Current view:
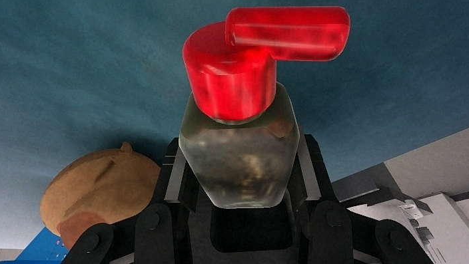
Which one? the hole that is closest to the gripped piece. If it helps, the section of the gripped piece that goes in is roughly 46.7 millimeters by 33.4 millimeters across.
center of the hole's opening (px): [251, 213]
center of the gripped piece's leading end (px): [246, 183]
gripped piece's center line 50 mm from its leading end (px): [241, 140]
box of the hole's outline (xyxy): [208, 180, 300, 253]
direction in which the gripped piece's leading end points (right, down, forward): [0.07, 0.66, 0.75]
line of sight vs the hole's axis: 15°
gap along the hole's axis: 5 mm
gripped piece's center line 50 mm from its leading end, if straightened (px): [234, 140]
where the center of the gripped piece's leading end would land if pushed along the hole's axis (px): [247, 186]
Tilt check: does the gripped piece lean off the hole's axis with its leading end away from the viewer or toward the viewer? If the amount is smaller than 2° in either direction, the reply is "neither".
neither
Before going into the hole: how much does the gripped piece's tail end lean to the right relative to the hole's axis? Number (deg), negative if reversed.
3
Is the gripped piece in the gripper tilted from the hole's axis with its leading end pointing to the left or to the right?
left
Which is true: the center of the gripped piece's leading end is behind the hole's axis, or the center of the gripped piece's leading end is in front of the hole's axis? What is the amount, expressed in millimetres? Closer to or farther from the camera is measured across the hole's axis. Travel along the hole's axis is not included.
behind, 18 mm
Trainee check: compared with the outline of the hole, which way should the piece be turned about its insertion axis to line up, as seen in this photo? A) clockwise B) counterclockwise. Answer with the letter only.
B
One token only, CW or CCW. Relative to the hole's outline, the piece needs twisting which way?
CCW
